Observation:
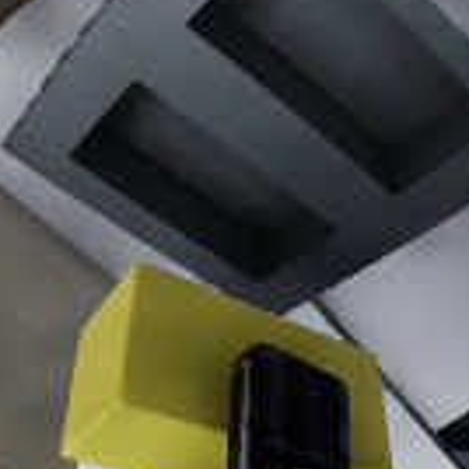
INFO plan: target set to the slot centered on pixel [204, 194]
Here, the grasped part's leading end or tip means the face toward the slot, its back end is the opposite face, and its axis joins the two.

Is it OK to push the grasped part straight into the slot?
No. Tilt the grasped part's back end 7 deg left, pivoting on its leading end. Twist it 7 deg clockwise, as seen from its back end. Shift the grasped part 12.8 mm left and 11.0 mm closer to the camera. Then guide it straight in.
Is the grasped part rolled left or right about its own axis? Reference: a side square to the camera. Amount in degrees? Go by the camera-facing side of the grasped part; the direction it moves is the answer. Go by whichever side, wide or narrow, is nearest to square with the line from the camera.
32 deg right
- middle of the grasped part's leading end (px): (232, 343)
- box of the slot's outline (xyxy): [67, 78, 340, 283]
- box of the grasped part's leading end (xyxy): [80, 256, 378, 403]
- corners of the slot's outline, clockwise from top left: (135, 78), (340, 231), (258, 283), (67, 157)
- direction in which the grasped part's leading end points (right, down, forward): [-0.02, -0.72, 0.69]
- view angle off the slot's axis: 44 deg
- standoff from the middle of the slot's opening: 31.2 mm
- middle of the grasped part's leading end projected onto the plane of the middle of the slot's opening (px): (250, 237)
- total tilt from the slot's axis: 7 deg
